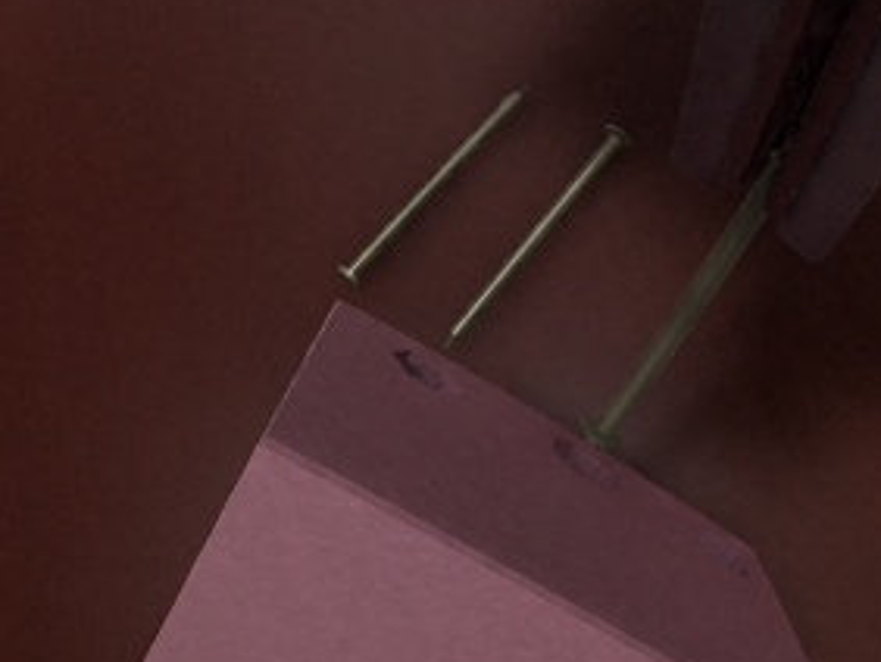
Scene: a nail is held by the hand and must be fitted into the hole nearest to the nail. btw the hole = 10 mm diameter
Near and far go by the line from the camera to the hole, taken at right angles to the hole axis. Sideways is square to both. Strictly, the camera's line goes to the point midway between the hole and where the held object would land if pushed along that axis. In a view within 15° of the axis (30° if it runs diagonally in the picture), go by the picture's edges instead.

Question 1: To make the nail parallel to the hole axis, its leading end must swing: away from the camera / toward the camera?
Toward
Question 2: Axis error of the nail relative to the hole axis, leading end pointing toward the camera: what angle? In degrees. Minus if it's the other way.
-11
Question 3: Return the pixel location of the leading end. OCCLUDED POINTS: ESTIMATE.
[600, 436]
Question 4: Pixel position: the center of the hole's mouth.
[586, 465]
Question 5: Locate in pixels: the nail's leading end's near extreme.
[593, 444]
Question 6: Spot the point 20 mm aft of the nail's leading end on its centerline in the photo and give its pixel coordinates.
[689, 308]
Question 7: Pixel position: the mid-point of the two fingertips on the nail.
[784, 156]
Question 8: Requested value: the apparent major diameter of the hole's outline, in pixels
81
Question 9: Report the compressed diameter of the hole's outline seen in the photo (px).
23
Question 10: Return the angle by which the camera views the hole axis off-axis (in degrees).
73
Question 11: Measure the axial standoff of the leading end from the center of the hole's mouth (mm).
4
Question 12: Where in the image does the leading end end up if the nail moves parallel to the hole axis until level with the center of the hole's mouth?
[583, 458]
